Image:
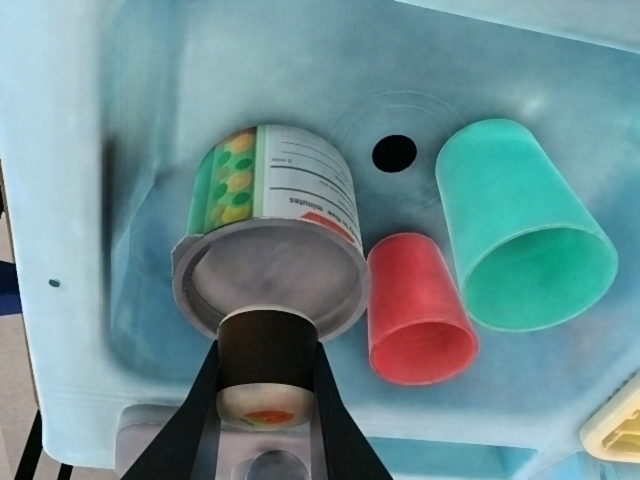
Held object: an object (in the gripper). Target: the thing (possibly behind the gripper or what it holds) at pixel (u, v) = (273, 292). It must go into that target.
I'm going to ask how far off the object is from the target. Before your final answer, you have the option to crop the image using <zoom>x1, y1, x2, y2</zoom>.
<zoom>80, 150, 390, 460</zoom>
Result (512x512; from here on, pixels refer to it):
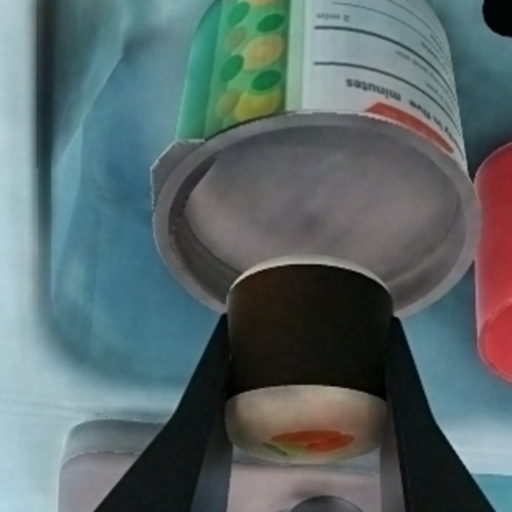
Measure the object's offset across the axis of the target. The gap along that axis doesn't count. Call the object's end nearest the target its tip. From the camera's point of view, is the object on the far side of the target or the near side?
The far side
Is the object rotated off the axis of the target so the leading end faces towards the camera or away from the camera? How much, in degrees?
Towards, 15 degrees
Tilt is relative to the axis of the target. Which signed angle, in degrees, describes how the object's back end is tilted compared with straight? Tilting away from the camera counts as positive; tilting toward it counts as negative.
+15°
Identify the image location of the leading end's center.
x=311, y=284
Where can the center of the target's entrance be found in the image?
x=320, y=235
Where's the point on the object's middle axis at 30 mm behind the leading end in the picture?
x=308, y=433
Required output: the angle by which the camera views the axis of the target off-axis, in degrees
47 degrees
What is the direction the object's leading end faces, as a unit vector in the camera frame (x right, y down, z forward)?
[-0.03, -0.84, 0.54]
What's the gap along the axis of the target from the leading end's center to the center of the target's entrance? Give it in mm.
9.0 mm
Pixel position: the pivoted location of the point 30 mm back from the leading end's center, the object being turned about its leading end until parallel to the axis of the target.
x=308, y=414
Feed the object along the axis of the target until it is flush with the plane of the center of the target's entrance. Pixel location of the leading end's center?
x=311, y=250
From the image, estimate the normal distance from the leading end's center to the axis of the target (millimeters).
4.8 mm
